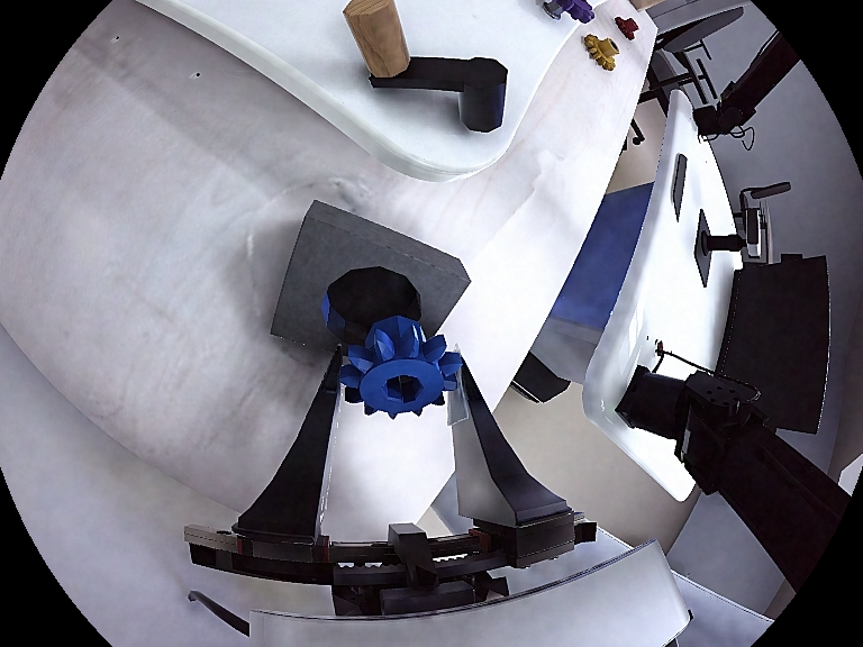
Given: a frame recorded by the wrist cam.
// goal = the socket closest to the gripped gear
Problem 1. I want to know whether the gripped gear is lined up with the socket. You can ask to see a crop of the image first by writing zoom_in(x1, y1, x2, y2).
zoom_in(240, 210, 490, 460)
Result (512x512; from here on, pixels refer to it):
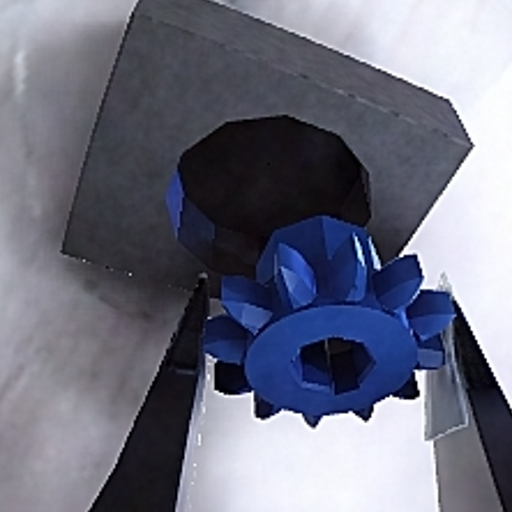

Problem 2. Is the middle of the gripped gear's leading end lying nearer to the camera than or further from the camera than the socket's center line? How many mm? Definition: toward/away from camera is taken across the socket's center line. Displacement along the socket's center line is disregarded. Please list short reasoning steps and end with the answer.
Leading end at [318, 263], socket at [269, 207]
Gap along the axis ≈ 6.3 mm
Pushed straight in, it lands at [316, 245]
Its miss has a component of 41.8 px further from the camera
Scale that way ≈ 3.46 px/mm
Offset = 41.8 / 3.46 = 12.1 mm
Answer: 12.1 mm further

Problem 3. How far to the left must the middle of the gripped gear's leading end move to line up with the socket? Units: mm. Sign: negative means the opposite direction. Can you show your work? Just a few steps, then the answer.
Leading end at [318, 263], socket at [269, 207]
Gap along the axis ≈ 6.3 mm
Pushed straight in, it lands at [316, 245]
Its miss has a component of 43.4 px to the right
Scale that way ≈ 4.39 px/mm
Offset = 43.4 / 4.39 = 9.9 mm
Answer: +9.9

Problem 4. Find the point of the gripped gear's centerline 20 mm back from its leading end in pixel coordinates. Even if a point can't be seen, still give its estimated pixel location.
[327, 328]

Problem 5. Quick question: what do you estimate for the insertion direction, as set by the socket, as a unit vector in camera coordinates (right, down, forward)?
[-0.17, -0.62, 0.77]

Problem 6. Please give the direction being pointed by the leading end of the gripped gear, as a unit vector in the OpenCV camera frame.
[-0.17, -0.63, 0.76]

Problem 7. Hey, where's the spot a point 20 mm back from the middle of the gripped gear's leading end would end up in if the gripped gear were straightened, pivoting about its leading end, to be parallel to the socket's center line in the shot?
[326, 327]
